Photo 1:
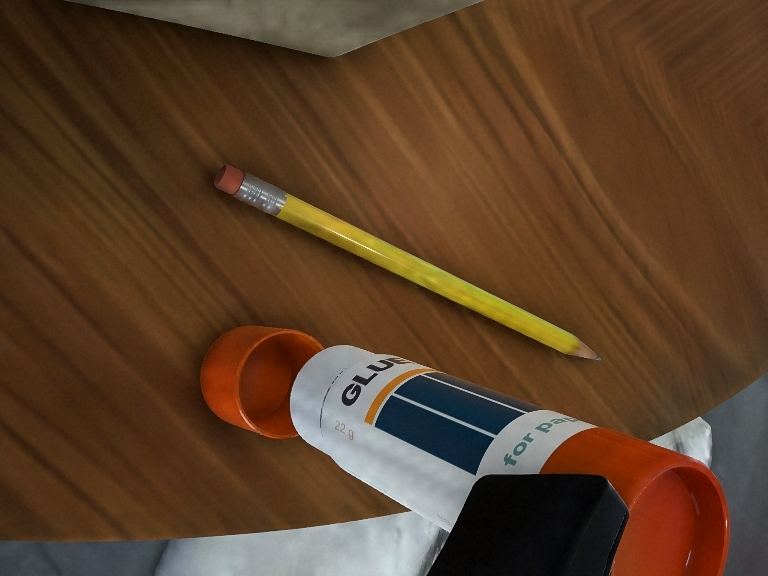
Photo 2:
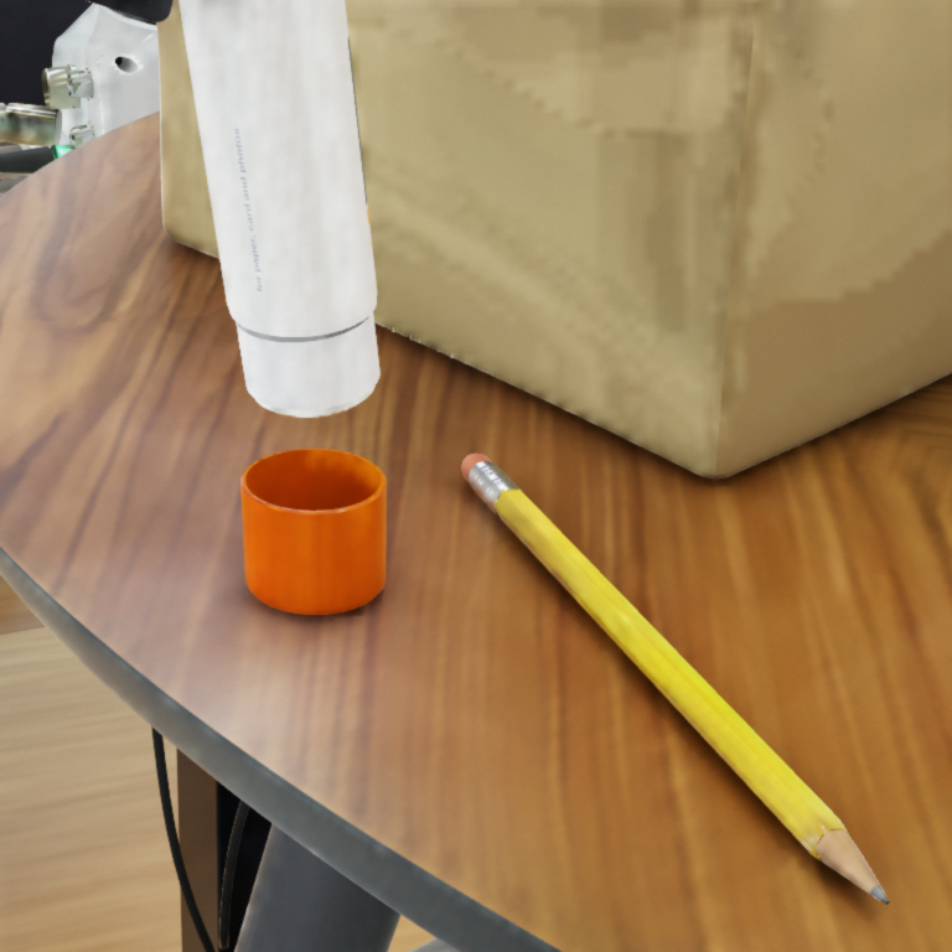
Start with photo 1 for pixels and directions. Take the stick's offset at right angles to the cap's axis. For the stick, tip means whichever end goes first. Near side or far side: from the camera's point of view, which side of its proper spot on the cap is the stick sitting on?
Far side
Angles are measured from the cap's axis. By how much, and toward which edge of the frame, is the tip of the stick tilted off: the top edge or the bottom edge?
6° toward the top edge
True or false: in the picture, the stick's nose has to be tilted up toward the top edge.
False
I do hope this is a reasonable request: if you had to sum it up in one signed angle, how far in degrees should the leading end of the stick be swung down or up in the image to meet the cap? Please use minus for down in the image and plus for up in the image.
-6°
